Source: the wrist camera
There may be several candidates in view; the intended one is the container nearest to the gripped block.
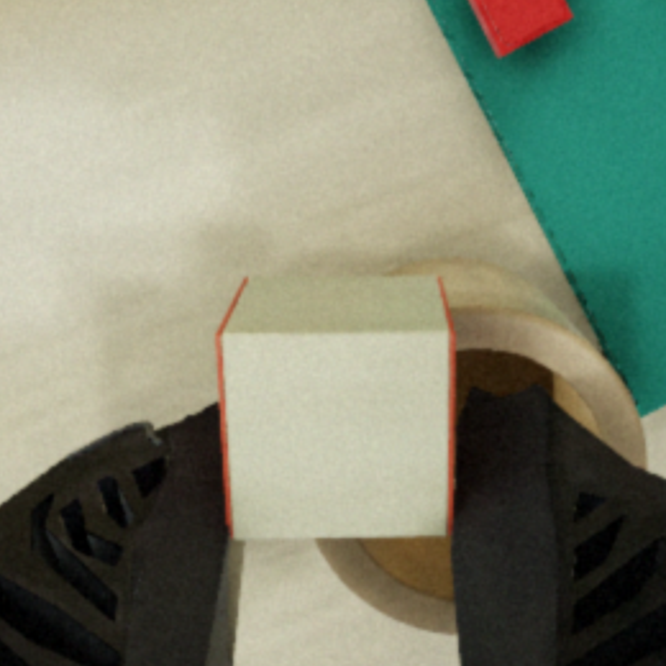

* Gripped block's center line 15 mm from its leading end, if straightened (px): (342, 390)
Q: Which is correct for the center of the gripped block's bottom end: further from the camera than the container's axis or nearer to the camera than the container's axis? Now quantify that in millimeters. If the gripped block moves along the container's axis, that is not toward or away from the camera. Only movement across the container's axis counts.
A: 23.2 mm nearer
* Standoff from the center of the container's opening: 3.1 mm
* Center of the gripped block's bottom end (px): (345, 364)
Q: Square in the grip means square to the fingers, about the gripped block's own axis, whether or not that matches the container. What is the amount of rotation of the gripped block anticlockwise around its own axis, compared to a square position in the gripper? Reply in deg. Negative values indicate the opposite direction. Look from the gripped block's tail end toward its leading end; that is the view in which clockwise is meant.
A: -1.5
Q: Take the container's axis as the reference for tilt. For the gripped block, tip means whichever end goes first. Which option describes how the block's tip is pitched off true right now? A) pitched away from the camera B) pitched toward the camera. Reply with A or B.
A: B
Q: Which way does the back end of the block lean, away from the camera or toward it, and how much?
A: Away from the camera, 5.1 degrees.
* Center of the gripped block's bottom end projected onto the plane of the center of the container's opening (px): (345, 359)
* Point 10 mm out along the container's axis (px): (482, 502)
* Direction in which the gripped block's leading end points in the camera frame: [-0.04, -0.29, 0.96]
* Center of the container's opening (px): (475, 479)
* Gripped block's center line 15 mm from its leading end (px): (341, 399)
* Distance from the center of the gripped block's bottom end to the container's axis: 29.7 mm
